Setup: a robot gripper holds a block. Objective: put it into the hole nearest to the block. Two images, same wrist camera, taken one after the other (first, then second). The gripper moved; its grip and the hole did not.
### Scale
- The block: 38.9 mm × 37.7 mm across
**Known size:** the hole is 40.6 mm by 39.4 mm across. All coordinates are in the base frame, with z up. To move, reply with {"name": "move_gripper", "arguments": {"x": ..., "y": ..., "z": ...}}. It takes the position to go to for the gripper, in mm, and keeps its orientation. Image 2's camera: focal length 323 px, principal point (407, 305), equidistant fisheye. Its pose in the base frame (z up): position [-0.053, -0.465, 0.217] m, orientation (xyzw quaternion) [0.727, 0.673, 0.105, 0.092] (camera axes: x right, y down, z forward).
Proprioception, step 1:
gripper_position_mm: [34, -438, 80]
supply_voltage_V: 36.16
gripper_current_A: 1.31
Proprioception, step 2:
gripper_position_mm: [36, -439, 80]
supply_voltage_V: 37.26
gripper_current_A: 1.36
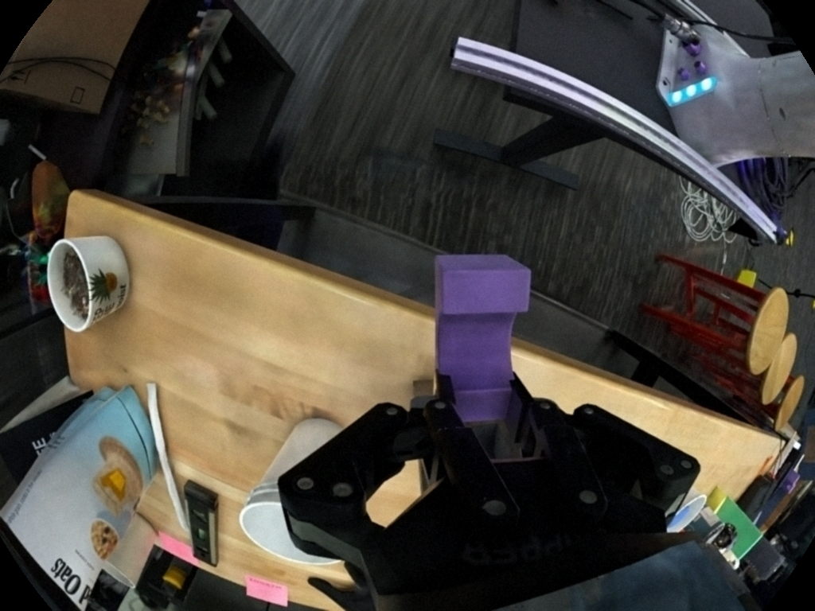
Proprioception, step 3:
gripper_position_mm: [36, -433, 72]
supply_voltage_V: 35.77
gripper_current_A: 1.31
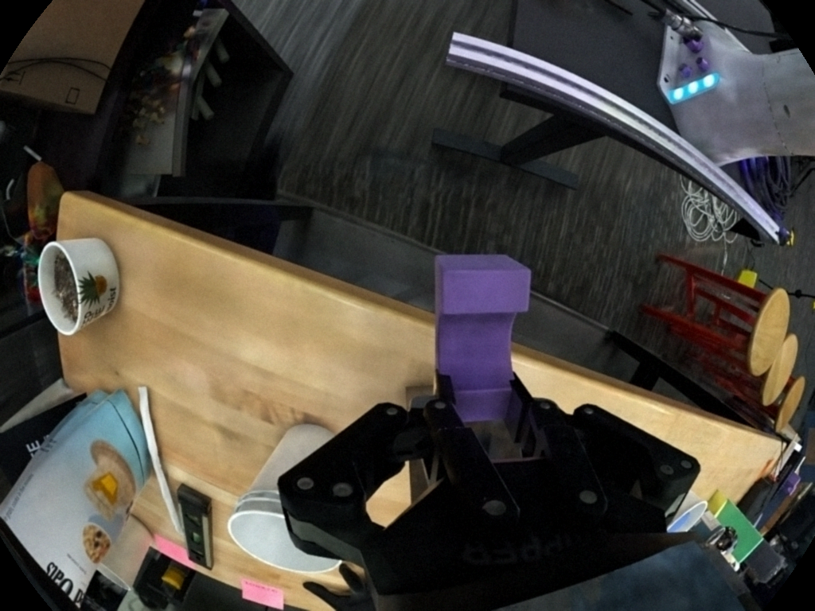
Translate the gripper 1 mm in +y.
{"name": "move_gripper", "arguments": {"x": 36, "y": -432, "z": 72}}
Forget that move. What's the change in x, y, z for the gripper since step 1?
[2, 5, -8]
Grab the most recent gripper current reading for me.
1.31 A
